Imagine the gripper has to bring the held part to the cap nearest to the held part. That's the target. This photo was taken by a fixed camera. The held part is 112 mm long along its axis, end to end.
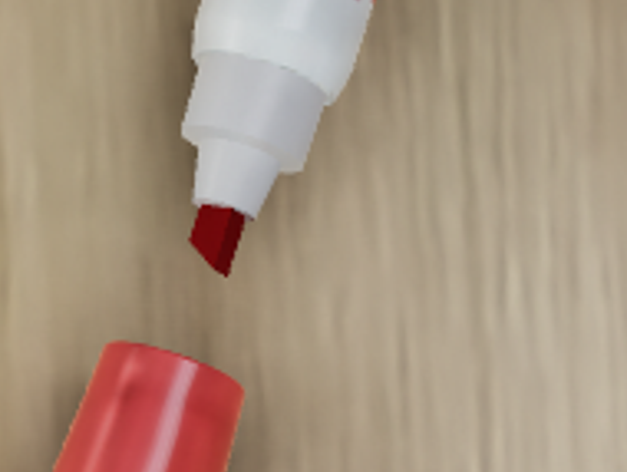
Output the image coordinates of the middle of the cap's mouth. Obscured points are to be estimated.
(175, 368)
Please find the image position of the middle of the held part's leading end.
(211, 272)
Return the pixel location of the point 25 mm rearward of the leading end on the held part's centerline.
(283, 37)
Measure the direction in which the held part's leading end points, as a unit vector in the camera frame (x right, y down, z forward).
[-0.28, 0.95, -0.14]
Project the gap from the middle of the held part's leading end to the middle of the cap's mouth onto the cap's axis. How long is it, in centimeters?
0.88 cm
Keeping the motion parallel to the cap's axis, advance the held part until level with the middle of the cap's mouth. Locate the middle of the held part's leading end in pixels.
(183, 355)
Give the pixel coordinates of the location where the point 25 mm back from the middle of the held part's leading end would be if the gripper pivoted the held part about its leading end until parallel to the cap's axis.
(288, 38)
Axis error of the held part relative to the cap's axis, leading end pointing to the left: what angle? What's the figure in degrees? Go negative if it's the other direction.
-1.2
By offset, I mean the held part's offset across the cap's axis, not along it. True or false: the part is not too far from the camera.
True
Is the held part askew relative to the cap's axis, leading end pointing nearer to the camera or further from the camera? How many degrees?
Nearer, 0.6 degrees
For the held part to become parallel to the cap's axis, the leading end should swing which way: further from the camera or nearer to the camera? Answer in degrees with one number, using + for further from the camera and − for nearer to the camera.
0.6
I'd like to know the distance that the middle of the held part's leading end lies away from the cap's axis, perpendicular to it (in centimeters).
0.80 cm
